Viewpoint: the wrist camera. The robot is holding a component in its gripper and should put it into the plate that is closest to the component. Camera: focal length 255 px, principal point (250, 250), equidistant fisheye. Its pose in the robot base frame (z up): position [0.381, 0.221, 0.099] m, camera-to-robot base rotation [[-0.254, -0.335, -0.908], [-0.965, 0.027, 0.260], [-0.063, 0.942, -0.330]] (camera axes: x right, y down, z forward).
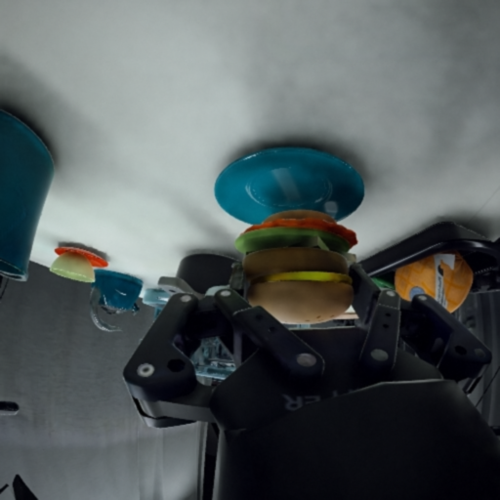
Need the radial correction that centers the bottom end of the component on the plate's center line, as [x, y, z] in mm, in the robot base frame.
[12.4, 5.4, 0.0]

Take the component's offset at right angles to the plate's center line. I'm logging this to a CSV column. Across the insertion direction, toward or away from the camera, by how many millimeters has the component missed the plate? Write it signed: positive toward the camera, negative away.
-11.8

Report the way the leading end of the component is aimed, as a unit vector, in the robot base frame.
[0.08, 0.01, -1.00]

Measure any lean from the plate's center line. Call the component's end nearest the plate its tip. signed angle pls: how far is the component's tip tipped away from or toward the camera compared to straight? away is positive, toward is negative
-4.3°

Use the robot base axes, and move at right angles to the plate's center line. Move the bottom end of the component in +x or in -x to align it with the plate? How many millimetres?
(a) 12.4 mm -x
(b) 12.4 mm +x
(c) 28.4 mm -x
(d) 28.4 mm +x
b

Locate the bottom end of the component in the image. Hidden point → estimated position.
(299, 223)

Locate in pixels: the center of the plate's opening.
(289, 200)

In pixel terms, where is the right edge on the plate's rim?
(358, 200)

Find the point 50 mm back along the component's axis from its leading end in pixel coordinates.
(299, 297)

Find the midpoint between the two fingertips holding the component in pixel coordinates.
(297, 274)

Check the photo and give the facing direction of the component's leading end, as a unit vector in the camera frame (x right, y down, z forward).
[0.04, -0.96, 0.26]

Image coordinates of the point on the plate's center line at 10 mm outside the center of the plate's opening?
(289, 213)

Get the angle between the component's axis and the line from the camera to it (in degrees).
68.7°

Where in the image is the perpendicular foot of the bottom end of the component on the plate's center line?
(289, 215)

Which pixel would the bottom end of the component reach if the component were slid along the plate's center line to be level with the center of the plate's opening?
(298, 208)
